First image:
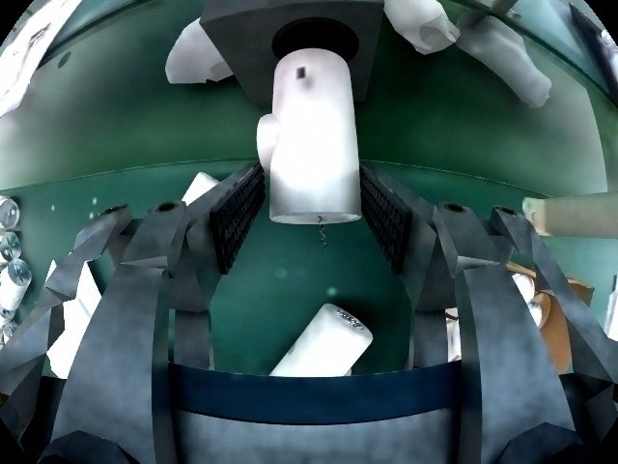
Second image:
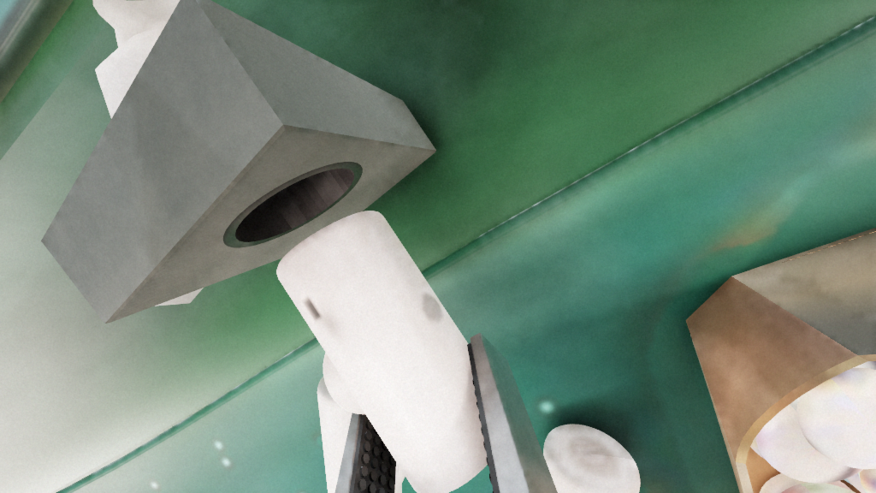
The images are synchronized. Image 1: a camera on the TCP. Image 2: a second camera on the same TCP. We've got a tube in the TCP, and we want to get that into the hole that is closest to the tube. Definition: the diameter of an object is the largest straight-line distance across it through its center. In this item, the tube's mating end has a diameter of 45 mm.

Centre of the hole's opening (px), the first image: (315, 47)
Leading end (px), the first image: (311, 70)
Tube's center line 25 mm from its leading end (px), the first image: (312, 102)
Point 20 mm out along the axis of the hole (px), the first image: (316, 71)
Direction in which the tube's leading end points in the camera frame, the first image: [-0.02, -1.00, 0.08]
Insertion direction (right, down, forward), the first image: [-0.01, -1.00, -0.01]
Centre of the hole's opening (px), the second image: (300, 206)
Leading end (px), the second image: (330, 240)
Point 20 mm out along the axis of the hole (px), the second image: (332, 251)
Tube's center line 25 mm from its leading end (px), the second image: (364, 293)
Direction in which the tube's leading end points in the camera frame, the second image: [-0.56, -0.83, 0.03]
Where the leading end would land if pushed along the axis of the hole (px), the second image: (307, 208)
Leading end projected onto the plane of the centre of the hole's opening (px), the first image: (311, 53)
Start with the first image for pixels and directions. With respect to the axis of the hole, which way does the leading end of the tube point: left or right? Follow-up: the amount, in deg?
Left, 0.7°
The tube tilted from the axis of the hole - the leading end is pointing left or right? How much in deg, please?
Left, 0.7°
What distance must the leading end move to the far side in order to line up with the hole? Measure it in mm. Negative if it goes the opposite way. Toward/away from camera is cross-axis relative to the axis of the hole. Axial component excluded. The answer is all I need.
-6.7
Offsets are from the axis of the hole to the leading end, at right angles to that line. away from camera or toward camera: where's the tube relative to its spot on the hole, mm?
away from camera, 6.7 mm
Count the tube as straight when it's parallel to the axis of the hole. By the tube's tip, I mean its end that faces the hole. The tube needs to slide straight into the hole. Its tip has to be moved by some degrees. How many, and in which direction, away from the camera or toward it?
4.9 degrees, toward the camera.
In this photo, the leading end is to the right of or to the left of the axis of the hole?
Left
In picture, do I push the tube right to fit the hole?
Yes
